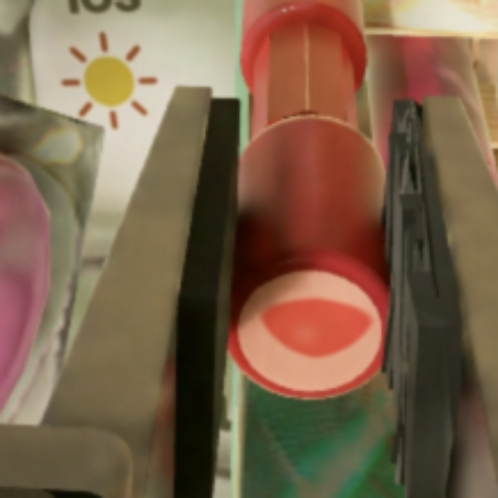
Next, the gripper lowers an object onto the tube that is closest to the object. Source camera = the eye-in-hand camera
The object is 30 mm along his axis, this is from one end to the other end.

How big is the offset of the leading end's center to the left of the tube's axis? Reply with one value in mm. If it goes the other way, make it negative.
-0.5
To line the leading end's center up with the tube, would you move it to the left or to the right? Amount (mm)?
left, 0.5 mm
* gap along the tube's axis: 9.5 mm
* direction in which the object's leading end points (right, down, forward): [0.06, -0.44, 0.90]
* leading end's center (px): [310, 181]
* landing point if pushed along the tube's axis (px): [309, 141]
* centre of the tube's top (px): [305, 158]
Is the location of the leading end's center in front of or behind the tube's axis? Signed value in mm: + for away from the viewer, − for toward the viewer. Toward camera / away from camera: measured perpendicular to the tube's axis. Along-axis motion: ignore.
-2.2
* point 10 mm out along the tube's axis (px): [306, 200]
